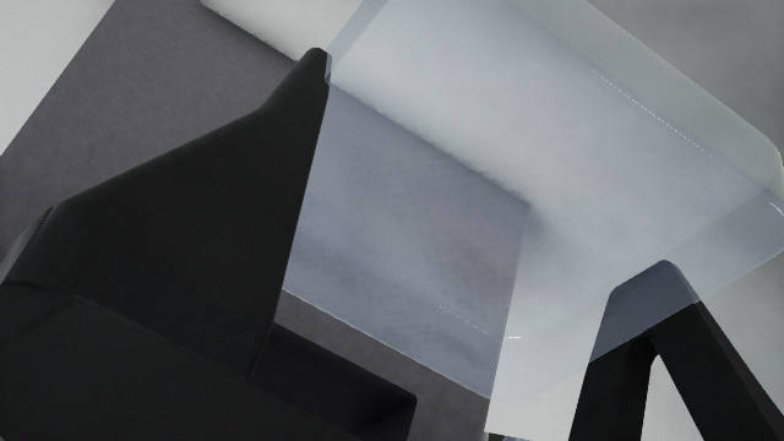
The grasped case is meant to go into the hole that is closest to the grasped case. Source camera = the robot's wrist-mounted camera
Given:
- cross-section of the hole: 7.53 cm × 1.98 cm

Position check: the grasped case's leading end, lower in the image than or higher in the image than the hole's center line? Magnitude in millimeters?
higher, 6.6 mm
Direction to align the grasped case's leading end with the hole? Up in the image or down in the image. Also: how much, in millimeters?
down, 6.6 mm
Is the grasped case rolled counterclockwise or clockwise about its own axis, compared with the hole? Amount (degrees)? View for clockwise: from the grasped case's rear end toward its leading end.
counterclockwise, 1°
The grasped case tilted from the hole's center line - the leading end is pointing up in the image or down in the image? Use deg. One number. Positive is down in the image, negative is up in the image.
+8
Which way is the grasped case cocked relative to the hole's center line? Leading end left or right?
left
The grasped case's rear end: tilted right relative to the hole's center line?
yes
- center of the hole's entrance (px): (258, 361)
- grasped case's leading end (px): (370, 302)
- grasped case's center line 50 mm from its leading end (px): (539, 157)
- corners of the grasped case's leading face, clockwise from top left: (238, 192), (501, 341), (496, 406), (212, 254)
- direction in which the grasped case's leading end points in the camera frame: [-0.55, 0.52, 0.65]
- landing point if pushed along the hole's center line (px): (317, 343)
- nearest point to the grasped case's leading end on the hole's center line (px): (307, 320)
